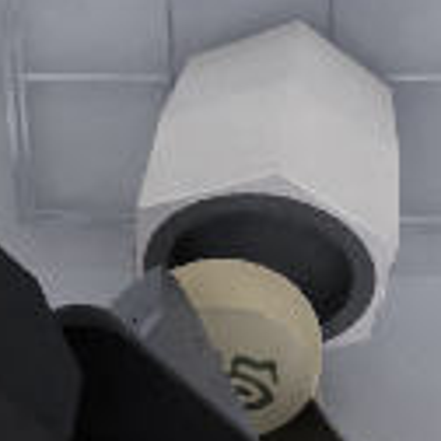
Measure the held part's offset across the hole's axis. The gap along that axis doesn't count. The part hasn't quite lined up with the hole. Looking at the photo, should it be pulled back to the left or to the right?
It should be pulled back to the right.
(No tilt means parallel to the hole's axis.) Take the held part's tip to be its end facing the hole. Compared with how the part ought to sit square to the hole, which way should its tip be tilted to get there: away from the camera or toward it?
Toward it
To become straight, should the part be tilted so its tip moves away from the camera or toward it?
It should be tilted so its tip moves toward the camera.
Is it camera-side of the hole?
Yes.
